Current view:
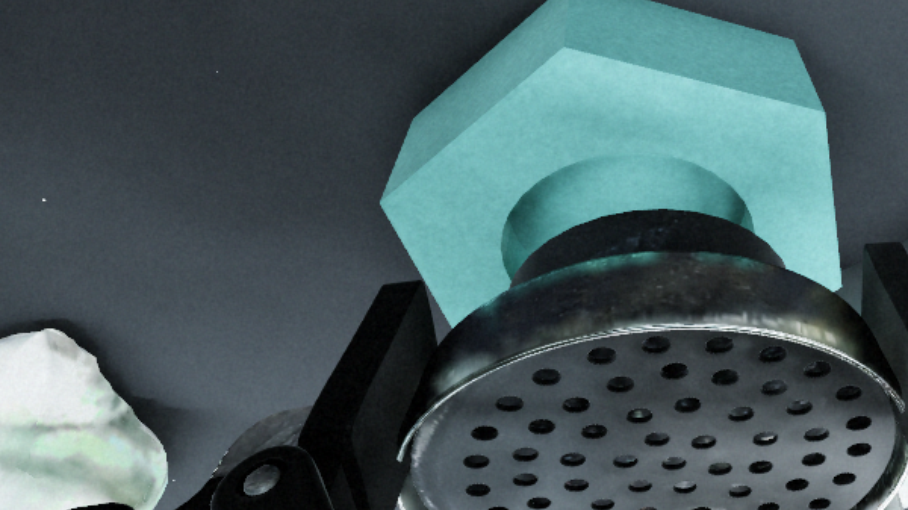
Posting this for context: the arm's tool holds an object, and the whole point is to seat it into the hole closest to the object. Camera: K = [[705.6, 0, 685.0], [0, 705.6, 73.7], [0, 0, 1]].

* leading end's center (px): [651, 310]
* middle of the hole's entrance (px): [630, 250]
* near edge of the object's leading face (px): [648, 206]
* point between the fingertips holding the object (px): [650, 267]
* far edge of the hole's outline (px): [634, 331]
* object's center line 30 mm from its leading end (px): [659, 446]
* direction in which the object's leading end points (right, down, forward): [-0.09, -0.56, 0.83]
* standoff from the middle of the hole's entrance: 31.7 mm
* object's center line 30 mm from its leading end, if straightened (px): [658, 444]
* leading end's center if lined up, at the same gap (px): [633, 353]
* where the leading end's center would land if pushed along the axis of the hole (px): [645, 208]
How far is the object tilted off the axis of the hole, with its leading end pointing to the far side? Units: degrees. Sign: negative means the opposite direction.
-1
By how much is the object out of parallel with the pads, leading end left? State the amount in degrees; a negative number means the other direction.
1
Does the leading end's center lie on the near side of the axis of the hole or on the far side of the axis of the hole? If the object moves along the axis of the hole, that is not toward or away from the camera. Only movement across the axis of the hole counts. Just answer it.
near side
